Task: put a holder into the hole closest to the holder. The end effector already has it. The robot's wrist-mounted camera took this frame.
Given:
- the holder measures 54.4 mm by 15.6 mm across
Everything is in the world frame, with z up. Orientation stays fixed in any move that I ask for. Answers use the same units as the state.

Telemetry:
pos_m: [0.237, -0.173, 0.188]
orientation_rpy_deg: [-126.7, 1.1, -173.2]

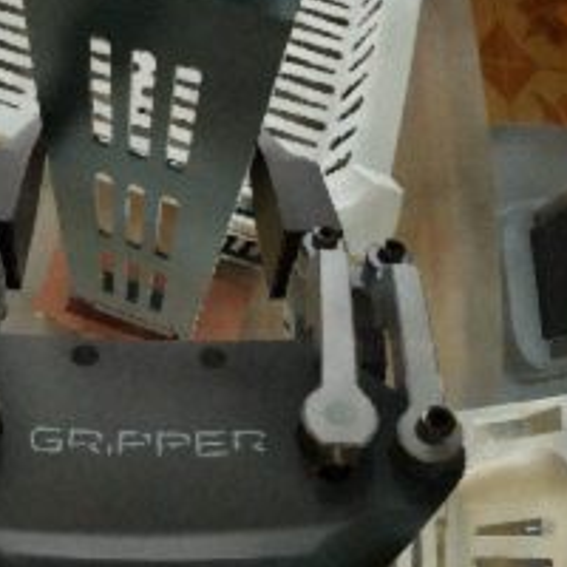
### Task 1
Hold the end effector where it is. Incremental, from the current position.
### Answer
[0.000, 0.000, 0.000]
